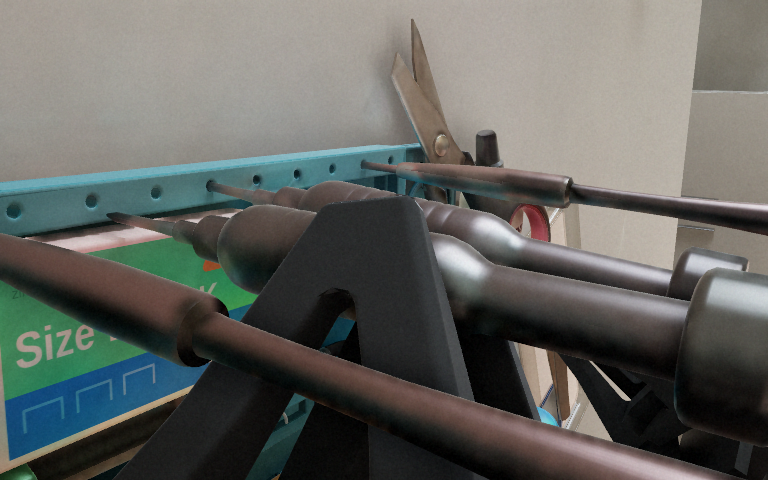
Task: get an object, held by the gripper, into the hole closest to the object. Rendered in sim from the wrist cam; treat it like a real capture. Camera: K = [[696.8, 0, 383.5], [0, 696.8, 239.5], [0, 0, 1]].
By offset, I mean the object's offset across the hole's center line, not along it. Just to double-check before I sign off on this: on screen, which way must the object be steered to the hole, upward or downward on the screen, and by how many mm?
Upward, 2 mm
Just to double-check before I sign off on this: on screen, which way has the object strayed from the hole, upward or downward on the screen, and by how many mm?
Downward, 2 mm
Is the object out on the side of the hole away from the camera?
Yes
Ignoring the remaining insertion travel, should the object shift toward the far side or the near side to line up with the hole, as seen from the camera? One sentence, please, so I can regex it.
It should shift toward the near side.
